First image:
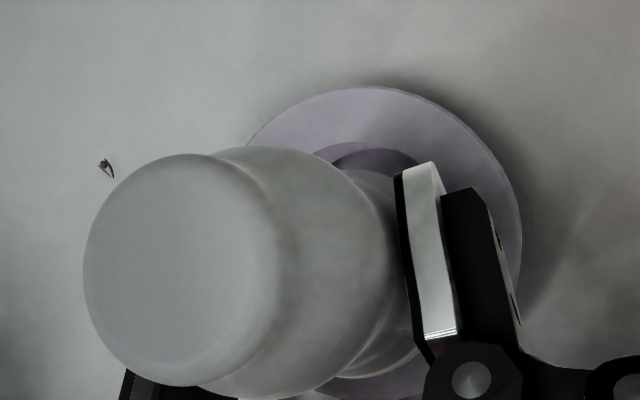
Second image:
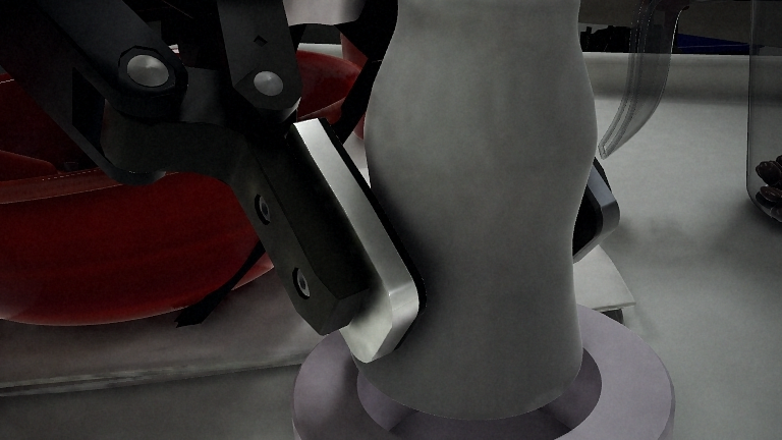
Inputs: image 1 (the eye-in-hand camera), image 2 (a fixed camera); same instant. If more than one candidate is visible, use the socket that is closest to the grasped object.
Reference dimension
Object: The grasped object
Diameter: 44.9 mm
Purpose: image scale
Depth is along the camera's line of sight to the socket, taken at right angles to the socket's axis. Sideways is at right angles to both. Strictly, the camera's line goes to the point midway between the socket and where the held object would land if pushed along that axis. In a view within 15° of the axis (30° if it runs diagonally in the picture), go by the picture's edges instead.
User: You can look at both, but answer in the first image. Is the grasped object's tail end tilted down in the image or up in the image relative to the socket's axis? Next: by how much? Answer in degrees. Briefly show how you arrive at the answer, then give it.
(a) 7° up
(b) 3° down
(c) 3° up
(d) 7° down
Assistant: Leading end at [349, 271]
50 mm back along its center line: [243, 269]
If it were straight, that would be at [257, 312]
The difference has a component of 45.2 px up in the image
At about 6.96 px/mm, that's 45.2 / 6.96 = 6.5 mm
Its tail end leans asin(6.5 / 50) = 7° that way, so its leading end points down in the image
Final answer: a

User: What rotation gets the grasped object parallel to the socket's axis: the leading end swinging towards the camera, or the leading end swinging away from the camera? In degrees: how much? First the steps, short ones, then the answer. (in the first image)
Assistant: Leading end at [349, 271]
50 mm back along its center line: [243, 269]
If it were straight, that would be at [257, 312]
The difference has a component of 0.2 px towards the camera
At about 6.31 px/mm, that's 0.2 / 6.31 = 0.0 mm
Its tail end leans asin(0.0 / 50) = 0° that way
Final answer: 0°

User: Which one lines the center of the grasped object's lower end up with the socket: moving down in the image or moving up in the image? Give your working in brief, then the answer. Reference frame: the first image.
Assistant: Leading end at [349, 271], socket at [355, 243]
Gap along the axis ≈ 4.1 mm
Pushed straight in, it lands at [354, 269]
Its miss has a component of 24.2 px down in the image
Scale that way ≈ 4.47 px/mm
Offset = 24.2 / 4.47 = 5.4 mm
Final answer: up

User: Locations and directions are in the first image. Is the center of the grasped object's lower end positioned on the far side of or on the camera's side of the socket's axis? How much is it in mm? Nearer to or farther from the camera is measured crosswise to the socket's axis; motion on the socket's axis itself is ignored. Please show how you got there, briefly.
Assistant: The first image: leading end at [349, 271], socket at [355, 243]
The second image: leading end at [464, 341], socket at [476, 374]
Let g be the gap along the axis, d the offset away from the first image's camera, and s the offset downward in the first image
s ≈ 5.4 mm
In the first image it looks 2.9 mm out along the axis: 0.27 g + 0.96 d - 0.07 s = 2.9
In the second image it looks 6.4 mm out along the axis: 0.83 g + 0.39 d + 0.39 s = 6.4
Solving: g = 4.1 mm, d = 2.3 mm
Final answer: 2.3 mm to the far side
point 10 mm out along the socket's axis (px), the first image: [342, 247]
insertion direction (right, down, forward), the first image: [0.31, -0.01, 0.95]
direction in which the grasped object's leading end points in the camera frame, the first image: [0.35, 0.11, 0.93]
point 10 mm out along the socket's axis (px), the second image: [475, 328]
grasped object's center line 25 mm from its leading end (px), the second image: [472, 228]
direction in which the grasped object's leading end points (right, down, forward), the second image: [-0.01, 0.88, 0.47]
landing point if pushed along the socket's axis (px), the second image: [465, 358]

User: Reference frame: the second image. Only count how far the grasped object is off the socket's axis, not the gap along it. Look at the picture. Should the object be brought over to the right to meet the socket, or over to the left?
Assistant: right
